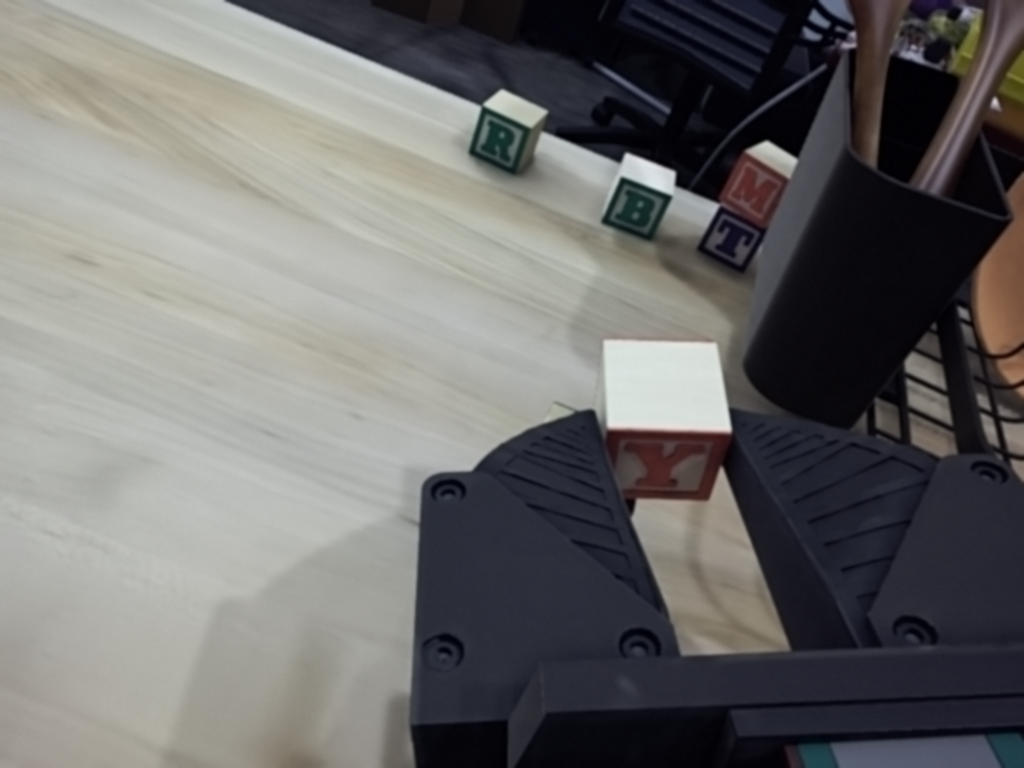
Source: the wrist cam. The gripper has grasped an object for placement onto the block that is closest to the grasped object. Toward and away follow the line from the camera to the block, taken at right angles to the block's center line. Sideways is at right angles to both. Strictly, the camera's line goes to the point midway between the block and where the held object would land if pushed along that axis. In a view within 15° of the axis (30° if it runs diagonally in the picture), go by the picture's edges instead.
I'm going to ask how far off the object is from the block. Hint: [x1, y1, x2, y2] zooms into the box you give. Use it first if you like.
[440, 310, 740, 610]
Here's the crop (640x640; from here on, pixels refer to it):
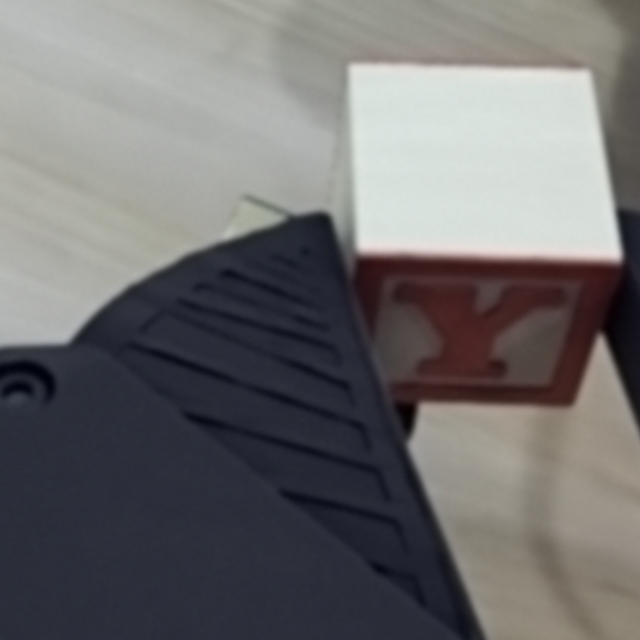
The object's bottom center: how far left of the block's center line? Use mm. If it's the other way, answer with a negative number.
-13.0
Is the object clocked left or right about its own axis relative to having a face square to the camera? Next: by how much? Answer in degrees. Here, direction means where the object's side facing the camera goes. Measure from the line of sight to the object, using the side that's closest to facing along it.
Right, 14 deg
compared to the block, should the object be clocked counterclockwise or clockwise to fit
clockwise
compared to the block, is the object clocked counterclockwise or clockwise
counterclockwise
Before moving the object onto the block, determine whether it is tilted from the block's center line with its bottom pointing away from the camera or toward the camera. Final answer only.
Away
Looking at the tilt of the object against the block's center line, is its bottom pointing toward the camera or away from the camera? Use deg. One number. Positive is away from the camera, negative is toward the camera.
14
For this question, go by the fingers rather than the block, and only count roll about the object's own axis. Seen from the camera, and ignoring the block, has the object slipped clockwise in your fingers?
Yes
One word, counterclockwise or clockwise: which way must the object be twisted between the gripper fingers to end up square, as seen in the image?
counterclockwise
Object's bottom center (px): (445, 304)
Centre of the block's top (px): (324, 307)
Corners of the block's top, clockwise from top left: (241, 192), (442, 272), (416, 434), (194, 345)
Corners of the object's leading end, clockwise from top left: (327, 208), (547, 215), (574, 408), (334, 400)
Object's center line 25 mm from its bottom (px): (473, 178)
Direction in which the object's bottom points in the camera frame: [0.00, 0.65, 0.76]
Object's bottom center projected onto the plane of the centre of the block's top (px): (423, 339)
